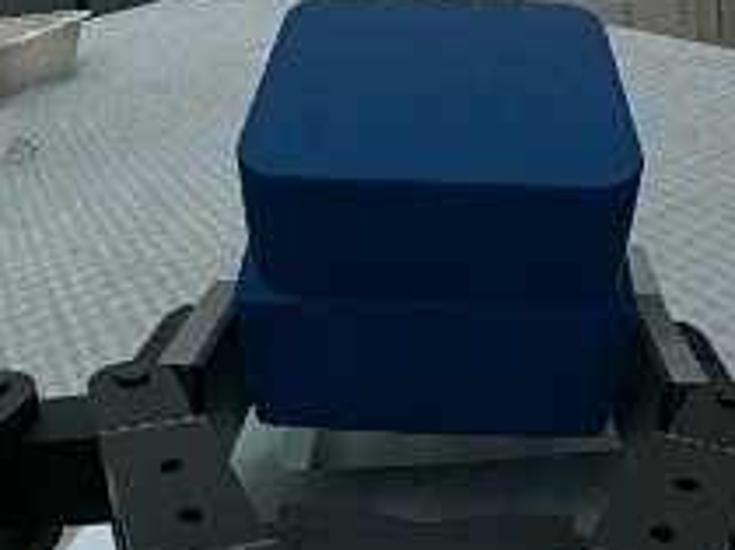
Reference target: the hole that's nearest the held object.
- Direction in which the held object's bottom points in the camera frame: [-0.01, 0.78, 0.62]
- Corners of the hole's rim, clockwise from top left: (324, 292), (599, 269), (648, 445), (274, 470)
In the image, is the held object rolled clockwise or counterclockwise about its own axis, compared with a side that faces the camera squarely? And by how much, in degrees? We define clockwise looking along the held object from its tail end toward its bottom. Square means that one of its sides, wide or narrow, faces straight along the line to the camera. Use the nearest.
0°
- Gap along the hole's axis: 13.7 mm
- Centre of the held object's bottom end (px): (435, 307)
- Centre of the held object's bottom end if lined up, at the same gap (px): (454, 302)
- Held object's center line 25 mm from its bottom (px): (438, 211)
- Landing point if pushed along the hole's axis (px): (442, 363)
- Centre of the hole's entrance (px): (460, 358)
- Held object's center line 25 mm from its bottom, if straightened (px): (421, 194)
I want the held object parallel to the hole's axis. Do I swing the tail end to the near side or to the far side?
Far side
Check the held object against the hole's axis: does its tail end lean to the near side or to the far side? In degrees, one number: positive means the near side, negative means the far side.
16
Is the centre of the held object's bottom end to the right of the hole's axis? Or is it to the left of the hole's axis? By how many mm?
Left, 3.9 mm
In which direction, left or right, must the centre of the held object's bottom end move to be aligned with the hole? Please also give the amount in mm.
Right, 3.9 mm
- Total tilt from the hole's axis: 17°
